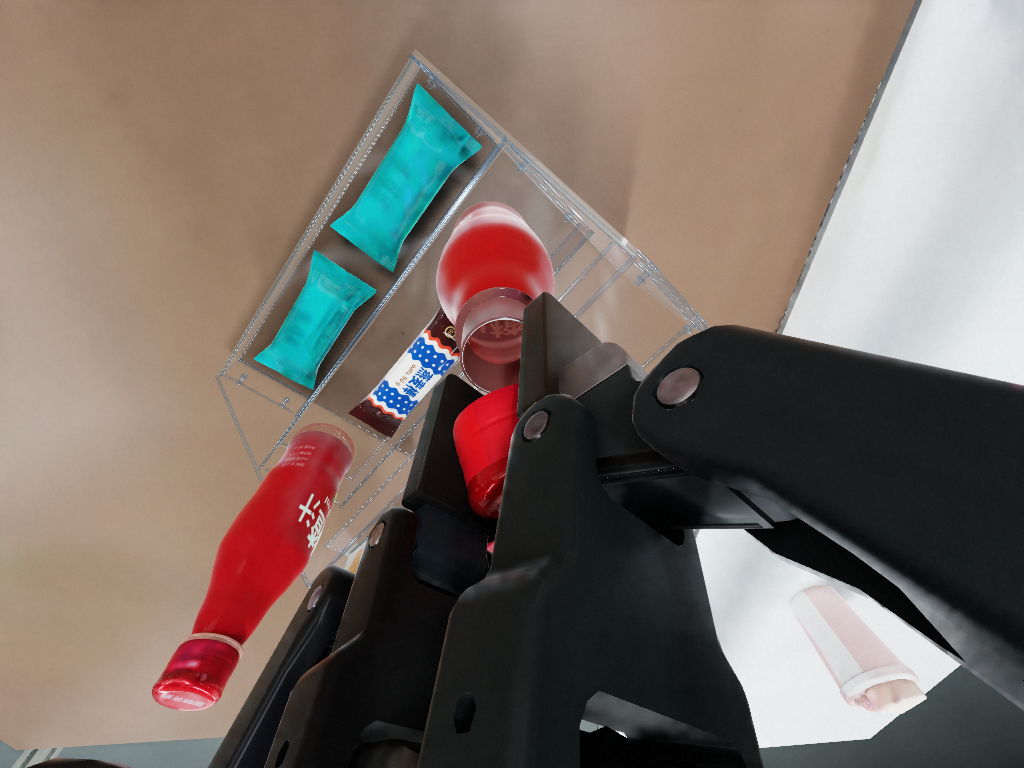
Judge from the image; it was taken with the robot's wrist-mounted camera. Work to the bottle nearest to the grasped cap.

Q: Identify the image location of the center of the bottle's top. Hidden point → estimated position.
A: (504, 358)
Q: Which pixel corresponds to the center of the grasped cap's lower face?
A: (513, 416)
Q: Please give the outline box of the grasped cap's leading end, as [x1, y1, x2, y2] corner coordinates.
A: [451, 379, 572, 445]
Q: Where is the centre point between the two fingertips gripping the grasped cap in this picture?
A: (514, 367)
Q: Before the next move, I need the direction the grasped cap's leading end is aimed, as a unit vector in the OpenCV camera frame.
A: [-0.28, -0.82, 0.50]
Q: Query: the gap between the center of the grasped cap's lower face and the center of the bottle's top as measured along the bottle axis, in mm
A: 21
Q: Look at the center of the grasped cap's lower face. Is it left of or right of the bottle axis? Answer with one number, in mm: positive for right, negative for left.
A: 1
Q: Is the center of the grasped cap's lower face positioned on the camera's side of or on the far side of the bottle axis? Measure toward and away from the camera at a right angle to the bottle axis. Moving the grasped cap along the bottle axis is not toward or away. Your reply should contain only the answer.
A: far side
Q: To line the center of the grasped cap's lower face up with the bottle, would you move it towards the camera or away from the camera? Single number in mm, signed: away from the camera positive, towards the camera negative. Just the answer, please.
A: -4
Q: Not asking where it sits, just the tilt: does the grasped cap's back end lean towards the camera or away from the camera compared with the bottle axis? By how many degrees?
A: 29 degrees away
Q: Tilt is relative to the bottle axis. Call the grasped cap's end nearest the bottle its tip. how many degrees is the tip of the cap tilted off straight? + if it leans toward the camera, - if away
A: +29°
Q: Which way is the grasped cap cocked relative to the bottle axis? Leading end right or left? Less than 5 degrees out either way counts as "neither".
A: left
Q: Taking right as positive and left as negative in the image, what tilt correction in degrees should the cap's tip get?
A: 10°
